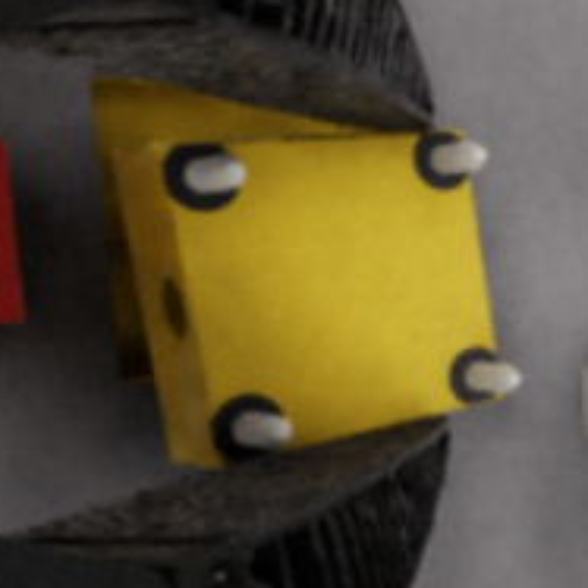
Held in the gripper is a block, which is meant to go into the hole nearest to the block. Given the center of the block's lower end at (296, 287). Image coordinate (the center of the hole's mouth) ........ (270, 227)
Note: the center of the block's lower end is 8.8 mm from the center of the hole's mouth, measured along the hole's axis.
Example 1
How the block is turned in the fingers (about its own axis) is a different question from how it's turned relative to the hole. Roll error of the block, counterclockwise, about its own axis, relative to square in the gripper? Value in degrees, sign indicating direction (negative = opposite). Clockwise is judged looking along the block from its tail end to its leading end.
7
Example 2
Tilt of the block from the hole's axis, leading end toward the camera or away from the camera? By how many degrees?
1 degree toward
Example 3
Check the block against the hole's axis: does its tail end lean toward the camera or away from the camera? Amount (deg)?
1 degree away
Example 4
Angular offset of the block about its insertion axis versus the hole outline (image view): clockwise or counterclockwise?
counterclockwise
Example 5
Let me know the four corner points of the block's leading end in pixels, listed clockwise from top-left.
(107, 154), (406, 139), (447, 393), (167, 459)
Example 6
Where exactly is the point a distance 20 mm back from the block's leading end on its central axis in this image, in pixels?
(355, 285)
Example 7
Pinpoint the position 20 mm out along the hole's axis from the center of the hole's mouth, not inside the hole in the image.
(324, 222)
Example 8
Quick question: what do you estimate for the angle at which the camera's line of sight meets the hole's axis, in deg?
22
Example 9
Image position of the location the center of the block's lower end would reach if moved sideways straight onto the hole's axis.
(293, 225)
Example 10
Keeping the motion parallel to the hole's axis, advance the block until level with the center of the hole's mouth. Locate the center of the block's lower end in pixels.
(273, 287)
